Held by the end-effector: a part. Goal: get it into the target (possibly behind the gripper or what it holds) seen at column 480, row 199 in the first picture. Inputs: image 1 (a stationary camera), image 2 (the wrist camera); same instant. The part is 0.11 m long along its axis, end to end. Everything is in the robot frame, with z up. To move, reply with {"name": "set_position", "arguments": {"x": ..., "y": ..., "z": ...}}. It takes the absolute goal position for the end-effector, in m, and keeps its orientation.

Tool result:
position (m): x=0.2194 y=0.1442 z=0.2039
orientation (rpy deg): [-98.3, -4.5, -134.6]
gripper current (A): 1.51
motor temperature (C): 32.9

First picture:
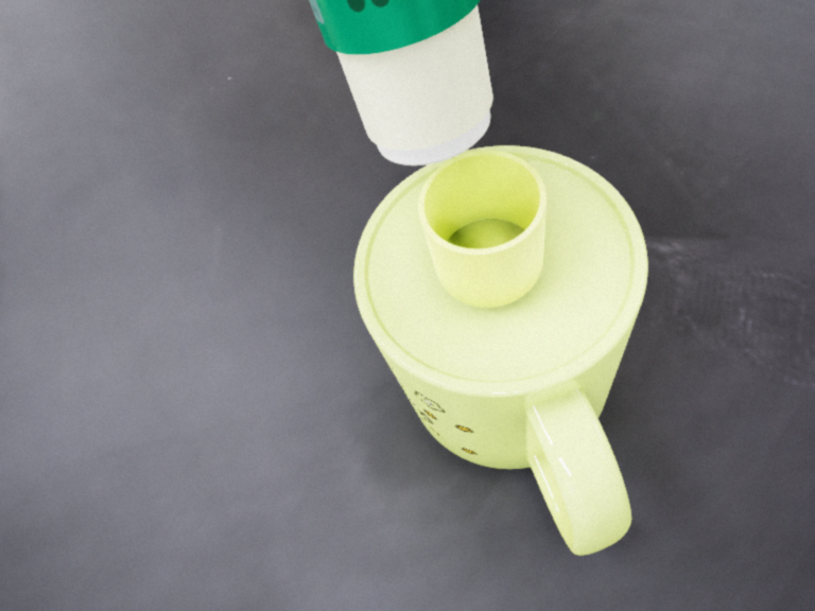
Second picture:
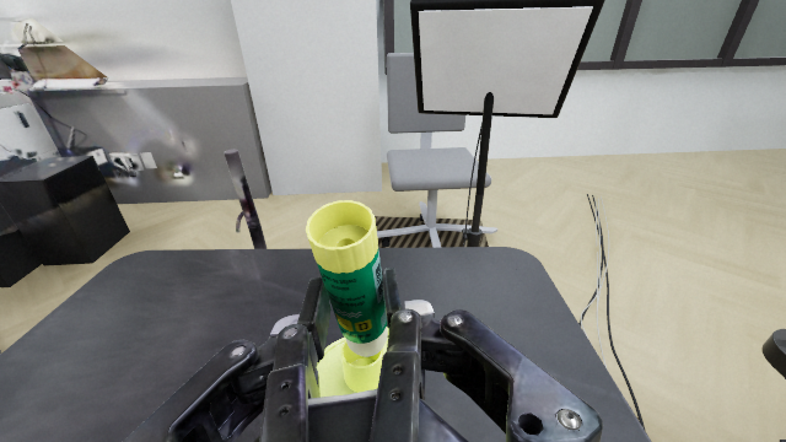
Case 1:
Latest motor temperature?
32.9 C
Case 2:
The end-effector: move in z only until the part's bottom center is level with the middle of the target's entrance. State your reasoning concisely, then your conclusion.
Now at x=0.2194 y=0.1442 z=0.2039
Move by x=0.0000 y=0.0000 z=-0.0201
x: 0.2194 + 0.0000 = 0.2194
y: 0.1442 + 0.0000 = 0.1442
z: 0.2039 - 0.0201 = 0.1838
=> {"name": "set_position", "arguments": {"x": 0.2194, "y": 0.1442, "z": 0.1838}}
